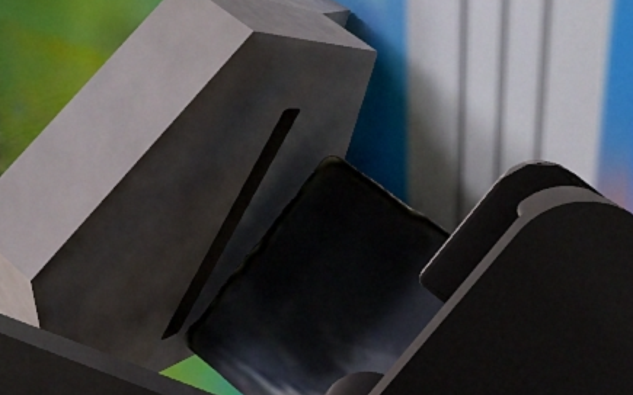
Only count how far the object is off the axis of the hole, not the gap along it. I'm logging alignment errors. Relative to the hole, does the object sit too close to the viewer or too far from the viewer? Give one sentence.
It sits too far from the viewer.

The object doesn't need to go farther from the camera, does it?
No, it doesn't.

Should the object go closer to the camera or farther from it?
Closer

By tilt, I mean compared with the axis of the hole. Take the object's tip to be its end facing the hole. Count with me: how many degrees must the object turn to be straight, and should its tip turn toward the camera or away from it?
21 degrees, away from the camera.

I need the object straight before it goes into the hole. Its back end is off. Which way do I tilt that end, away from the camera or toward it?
Toward the camera.
